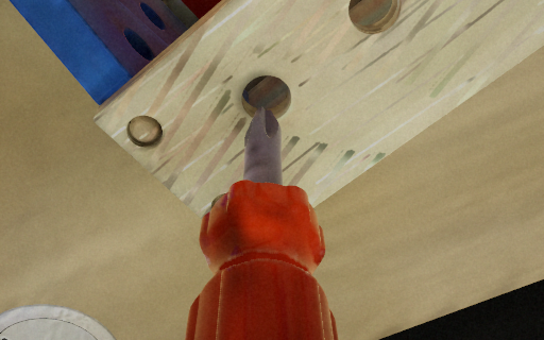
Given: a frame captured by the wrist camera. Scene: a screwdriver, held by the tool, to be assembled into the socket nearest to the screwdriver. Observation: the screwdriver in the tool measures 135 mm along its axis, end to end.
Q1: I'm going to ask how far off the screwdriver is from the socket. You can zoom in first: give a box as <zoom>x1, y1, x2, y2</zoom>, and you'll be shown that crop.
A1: <zoom>210, 30, 340, 160</zoom>
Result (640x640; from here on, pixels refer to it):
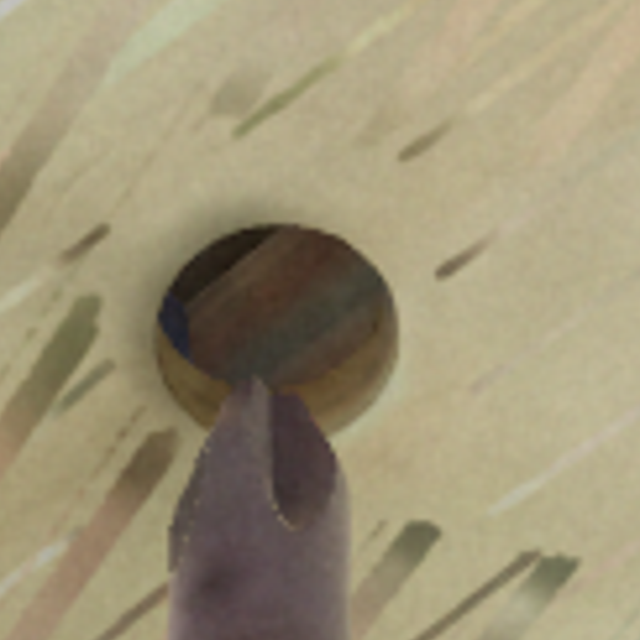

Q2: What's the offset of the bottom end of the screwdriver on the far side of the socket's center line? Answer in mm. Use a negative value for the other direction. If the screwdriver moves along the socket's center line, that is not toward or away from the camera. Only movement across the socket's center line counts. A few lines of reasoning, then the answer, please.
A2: Leading end at x=261, y=412, socket at x=278, y=339
Gap along the axis ≈ 5.2 mm
Pushed straight in, it lands at x=255, y=377
Its miss has a component of 33.9 px away from the camera
Scale that way ≈ 15.02 px/mm
Offset = 33.9 / 15.02 = 2.3 mm
=> 2.3

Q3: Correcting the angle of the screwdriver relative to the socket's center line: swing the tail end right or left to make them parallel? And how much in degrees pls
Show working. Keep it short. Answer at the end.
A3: Leading end at x=261, y=412
20 mm back along its center line: x=259, y=572
If it were straight, that would be at x=284, y=564
The difference has a component of 26.2 px left
At about 18.68 px/mm, that's 26.2 / 18.68 = 1.4 mm
Its tail end leans asin(1.4 / 20) = 4° that way, so its leading end points right
=> Right, 4°
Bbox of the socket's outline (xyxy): [157, 226, 398, 448]
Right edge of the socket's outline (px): x=398, y=319
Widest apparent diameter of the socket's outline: 242 px
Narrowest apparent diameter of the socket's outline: 220 px
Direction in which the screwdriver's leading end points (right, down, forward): [-0.01, -0.52, 0.86]
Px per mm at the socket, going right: 16.4
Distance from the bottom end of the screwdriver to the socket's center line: 2.9 mm
